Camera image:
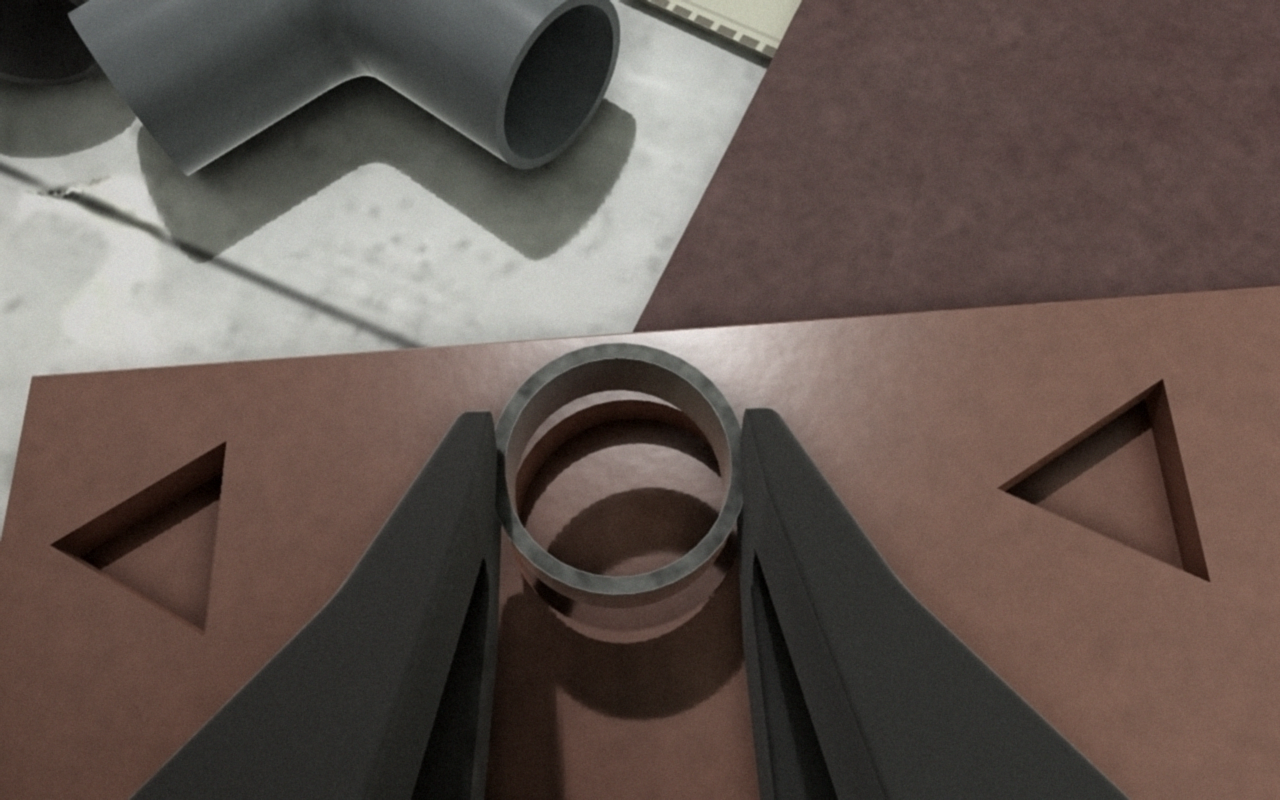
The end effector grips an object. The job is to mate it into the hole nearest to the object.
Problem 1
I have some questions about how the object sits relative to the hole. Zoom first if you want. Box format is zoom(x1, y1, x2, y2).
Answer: zoom(380, 340, 840, 800)
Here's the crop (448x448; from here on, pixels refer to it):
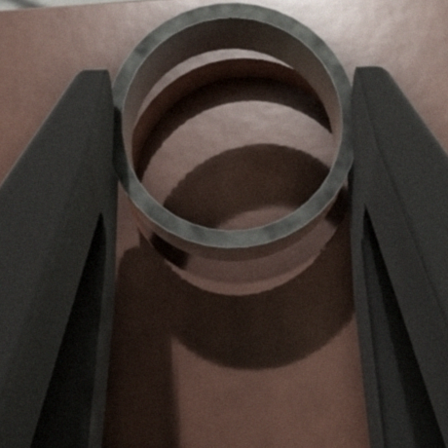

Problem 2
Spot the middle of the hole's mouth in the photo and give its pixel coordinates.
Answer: (239, 166)

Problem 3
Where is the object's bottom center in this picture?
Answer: (232, 144)

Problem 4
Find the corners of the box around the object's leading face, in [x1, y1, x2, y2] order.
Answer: [116, 35, 348, 261]

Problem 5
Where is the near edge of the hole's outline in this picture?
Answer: (279, 275)

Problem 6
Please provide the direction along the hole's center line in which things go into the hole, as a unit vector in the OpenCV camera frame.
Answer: [0.09, 0.37, 0.92]

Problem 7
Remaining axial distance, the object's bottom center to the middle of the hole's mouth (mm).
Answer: 9 mm

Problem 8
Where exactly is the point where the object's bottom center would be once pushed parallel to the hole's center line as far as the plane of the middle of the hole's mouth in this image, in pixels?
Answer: (240, 164)

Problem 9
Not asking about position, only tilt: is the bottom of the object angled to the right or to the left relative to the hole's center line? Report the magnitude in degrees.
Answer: 4° left

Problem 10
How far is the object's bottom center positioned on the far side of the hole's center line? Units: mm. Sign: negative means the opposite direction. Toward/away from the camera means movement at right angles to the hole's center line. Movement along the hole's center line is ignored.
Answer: 0

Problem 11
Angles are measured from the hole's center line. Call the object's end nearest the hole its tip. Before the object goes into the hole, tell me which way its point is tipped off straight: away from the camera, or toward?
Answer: Away
